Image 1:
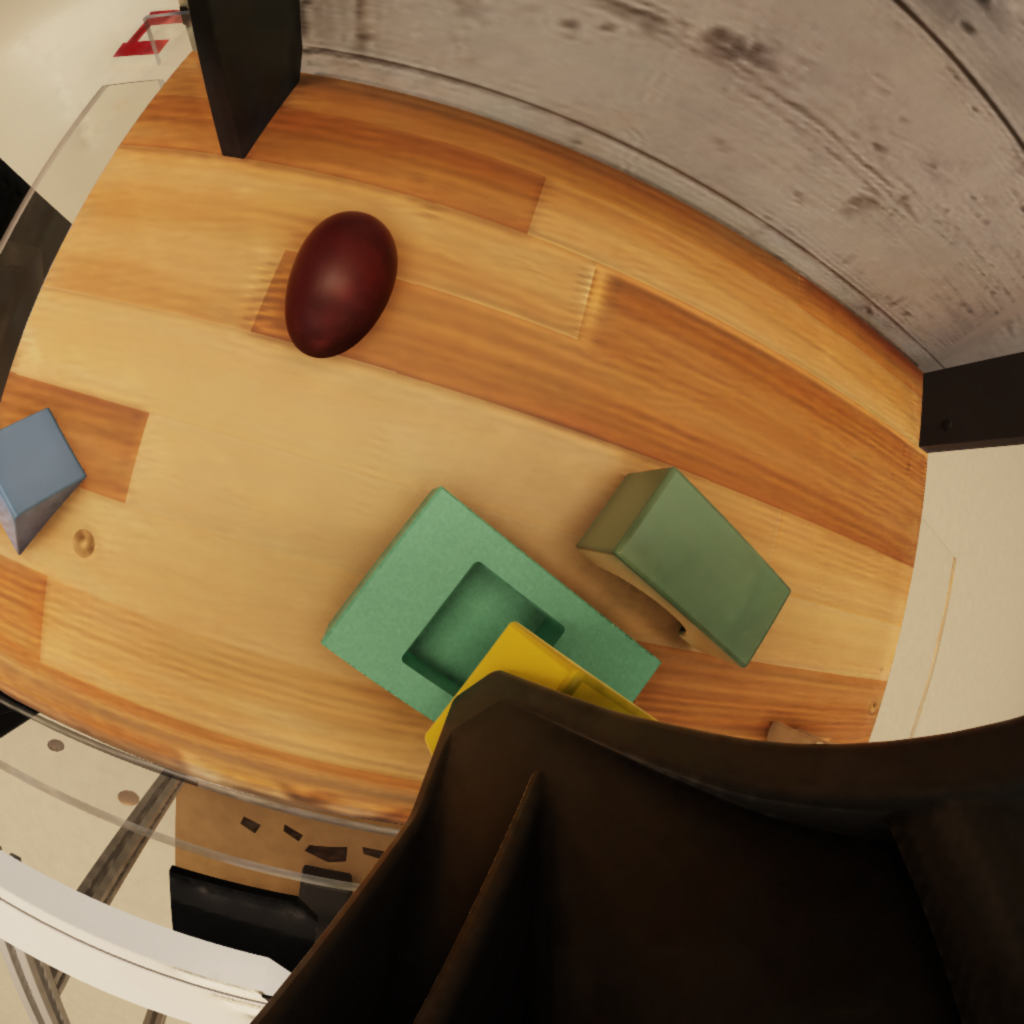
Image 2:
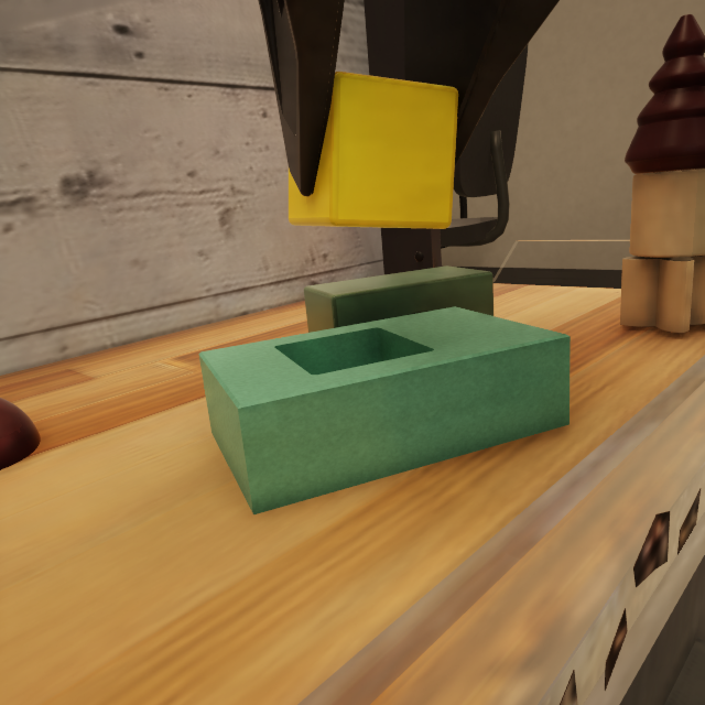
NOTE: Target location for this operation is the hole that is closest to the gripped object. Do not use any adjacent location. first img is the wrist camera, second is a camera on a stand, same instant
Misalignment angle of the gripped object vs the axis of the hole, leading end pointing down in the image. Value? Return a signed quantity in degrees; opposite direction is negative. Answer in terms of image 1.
-4
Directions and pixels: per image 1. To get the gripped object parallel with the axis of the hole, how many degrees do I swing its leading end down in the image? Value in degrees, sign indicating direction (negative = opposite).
+4
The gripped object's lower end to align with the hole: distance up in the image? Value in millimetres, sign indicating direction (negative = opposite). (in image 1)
+7
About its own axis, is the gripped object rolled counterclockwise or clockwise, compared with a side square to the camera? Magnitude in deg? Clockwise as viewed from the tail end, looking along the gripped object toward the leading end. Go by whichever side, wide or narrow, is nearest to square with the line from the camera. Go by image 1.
15° counterclockwise
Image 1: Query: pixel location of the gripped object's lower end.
(518, 710)
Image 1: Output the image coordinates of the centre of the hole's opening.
(485, 644)
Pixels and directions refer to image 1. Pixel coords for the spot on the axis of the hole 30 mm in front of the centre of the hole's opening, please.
(516, 681)
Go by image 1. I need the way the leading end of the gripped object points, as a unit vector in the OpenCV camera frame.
[-0.34, -0.07, 0.94]
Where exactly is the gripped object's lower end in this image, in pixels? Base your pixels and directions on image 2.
(365, 227)
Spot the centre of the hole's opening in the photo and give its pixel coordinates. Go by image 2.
(349, 348)
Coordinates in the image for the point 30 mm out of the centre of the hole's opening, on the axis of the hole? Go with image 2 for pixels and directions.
(338, 225)
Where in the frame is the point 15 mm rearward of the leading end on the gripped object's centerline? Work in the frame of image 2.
(367, 159)
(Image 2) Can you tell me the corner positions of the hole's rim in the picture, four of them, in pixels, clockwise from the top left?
(273, 346), (377, 327), (436, 350), (312, 375)
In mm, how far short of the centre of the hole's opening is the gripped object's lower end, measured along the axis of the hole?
29 mm
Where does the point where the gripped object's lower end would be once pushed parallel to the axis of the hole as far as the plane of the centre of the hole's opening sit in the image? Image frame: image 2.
(375, 348)
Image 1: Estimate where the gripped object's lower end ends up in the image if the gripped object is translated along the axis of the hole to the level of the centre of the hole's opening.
(488, 669)
